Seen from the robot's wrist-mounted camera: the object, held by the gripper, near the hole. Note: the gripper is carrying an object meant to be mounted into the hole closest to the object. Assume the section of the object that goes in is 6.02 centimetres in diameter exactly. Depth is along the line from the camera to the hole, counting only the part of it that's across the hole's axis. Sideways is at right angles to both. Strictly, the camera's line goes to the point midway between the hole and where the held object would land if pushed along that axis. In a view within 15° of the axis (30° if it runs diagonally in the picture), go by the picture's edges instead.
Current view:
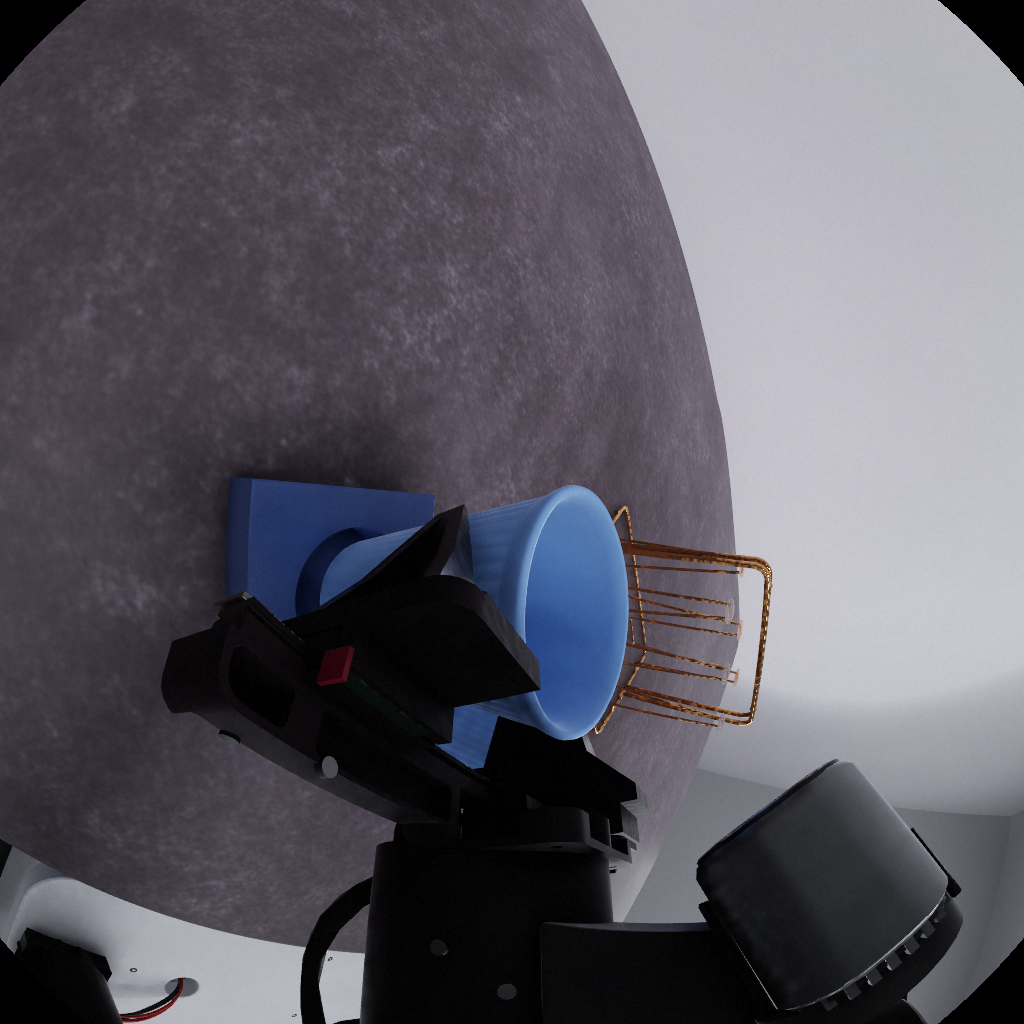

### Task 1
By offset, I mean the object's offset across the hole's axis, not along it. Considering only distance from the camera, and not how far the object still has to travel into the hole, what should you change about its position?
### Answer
Move it closer to the camera
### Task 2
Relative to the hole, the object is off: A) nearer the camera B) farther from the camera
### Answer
B
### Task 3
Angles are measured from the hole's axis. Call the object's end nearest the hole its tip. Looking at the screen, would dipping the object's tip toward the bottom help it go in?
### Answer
No
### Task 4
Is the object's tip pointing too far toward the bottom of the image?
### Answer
Yes
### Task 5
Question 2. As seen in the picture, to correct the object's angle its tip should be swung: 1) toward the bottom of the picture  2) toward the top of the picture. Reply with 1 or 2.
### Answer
2
